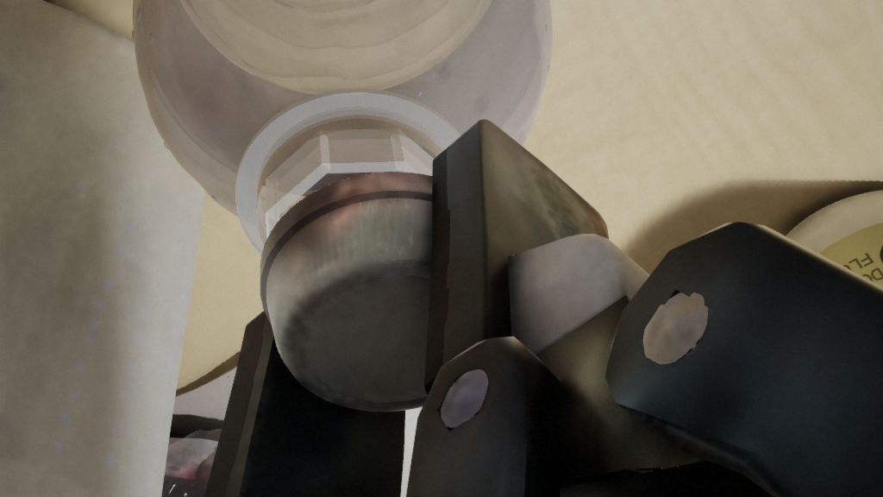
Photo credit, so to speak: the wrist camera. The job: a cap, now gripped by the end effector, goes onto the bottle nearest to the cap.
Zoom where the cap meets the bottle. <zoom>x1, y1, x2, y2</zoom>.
<zoom>110, 27, 580, 497</zoom>
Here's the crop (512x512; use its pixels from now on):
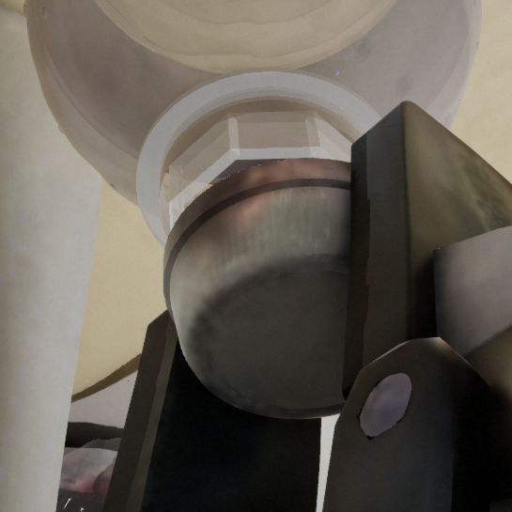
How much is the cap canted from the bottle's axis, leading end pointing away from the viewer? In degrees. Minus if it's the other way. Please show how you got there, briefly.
If it were straight, the cap would be seen about 40° from end-on
It's seen about 45° from end-on
Its back end leans 45 - 40 = 5° away from the viewer, so its leading end points toward the viewer
=> -5
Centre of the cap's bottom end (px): (301,264)
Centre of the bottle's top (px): (274,234)
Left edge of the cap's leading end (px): (161,280)
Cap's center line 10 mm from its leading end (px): (309,334)
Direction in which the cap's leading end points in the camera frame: [-0.12, -0.69, 0.71]
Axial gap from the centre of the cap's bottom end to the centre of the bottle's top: 5.5 mm
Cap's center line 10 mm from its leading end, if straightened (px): (309,328)
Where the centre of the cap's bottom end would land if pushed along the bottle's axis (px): (297,233)
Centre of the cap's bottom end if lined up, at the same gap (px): (277,265)
